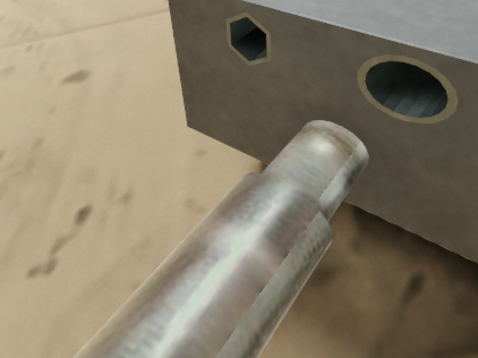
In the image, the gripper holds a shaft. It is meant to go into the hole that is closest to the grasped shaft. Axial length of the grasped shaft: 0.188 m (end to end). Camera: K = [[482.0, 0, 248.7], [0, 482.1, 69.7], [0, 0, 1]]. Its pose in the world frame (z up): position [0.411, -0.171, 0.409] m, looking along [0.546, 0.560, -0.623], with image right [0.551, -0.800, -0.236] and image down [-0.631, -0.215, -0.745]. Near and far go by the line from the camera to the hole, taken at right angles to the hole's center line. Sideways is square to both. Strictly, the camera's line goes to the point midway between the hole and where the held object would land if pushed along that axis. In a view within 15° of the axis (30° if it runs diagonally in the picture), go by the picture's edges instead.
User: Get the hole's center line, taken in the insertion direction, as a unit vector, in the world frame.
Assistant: [0.98, 0.00, -0.20]

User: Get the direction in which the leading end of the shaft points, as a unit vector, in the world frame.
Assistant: [0.98, 0.01, -0.19]

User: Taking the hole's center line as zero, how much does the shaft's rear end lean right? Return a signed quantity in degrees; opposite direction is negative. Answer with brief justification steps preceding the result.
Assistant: Leading end at (335, 143)
30 mm back along its center line: (225, 282)
If it were straight, that would be at (223, 279)
The difference has a component of 3.8 px right
At about 8.22 px/mm, that's 3.8 / 8.22 = 0.5 mm
Its rear end leans asin(0.5 / 30) = 1° that way, so its leading end points left
Final answer: 1

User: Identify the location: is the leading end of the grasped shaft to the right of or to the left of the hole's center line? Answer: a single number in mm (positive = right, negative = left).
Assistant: -3.7

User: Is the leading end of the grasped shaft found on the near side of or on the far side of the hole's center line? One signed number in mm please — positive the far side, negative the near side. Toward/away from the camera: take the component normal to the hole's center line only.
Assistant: -2.7

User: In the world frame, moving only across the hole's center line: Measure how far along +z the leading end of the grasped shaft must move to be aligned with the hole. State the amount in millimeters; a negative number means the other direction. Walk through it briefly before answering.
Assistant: Move right ≈ 3.7 mm, along [-0.10, -0.88, -0.47]
Move to the far side ≈ 2.7 mm, along [-0.18, 0.48, -0.86]
z: 3.7 × -0.47 + 2.7 × -0.86 = -4.1 mm
Final answer: -4.1

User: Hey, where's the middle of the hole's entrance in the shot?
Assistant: (404, 89)

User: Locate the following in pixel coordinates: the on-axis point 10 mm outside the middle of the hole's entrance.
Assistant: (384, 115)

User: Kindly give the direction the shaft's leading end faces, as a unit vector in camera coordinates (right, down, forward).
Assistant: [0.58, -0.48, 0.66]

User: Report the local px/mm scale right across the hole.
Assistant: 5.1

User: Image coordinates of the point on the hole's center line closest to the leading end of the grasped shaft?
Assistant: (346, 166)

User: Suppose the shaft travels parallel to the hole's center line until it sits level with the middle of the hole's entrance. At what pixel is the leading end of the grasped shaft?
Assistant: (396, 70)
